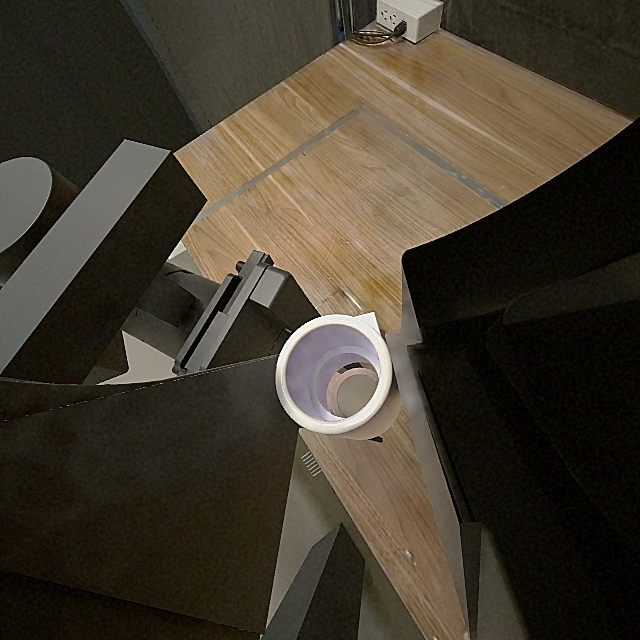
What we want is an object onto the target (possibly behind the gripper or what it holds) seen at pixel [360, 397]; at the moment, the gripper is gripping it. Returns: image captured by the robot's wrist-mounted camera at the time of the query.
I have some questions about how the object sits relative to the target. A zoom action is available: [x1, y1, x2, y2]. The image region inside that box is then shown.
[280, 340, 420, 480]
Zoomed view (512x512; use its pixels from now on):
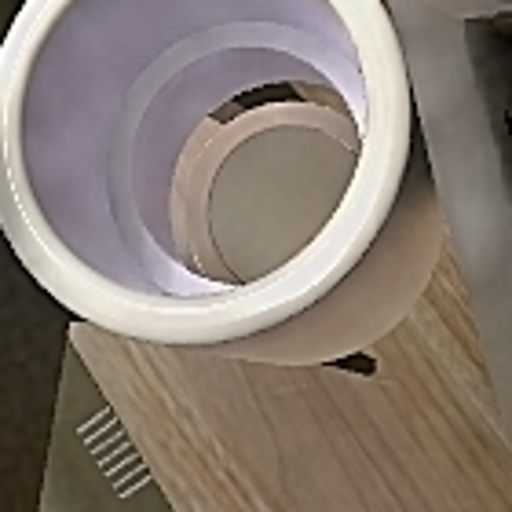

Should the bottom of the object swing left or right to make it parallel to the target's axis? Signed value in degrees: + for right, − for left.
-6.9

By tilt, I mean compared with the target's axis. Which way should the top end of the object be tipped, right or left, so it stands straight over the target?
It should be tipped right.

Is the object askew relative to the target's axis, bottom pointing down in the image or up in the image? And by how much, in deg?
Down, 3.6 degrees

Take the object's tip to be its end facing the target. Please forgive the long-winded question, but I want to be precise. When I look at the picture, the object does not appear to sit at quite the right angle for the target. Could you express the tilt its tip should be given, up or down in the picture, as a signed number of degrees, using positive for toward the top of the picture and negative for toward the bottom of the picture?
+3.6°

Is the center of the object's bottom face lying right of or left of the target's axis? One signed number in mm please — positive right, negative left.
0

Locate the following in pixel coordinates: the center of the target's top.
(292, 210)

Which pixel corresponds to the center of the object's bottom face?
(289, 202)

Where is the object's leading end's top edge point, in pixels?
(284, 56)

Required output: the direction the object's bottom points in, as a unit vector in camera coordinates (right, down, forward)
[0.30, 0.39, 0.87]

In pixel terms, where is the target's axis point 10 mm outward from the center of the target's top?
(287, 202)

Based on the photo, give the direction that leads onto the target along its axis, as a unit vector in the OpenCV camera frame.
[0.18, 0.34, 0.92]

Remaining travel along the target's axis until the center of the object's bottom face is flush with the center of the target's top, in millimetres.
Unclear from nearly end-on: about 2 to 16 mm. A side view would help.

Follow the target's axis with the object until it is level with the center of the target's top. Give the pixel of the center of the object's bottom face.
(294, 212)

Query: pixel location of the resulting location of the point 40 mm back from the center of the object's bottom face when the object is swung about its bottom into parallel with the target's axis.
(257, 147)

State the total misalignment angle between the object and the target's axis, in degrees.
7.8 degrees
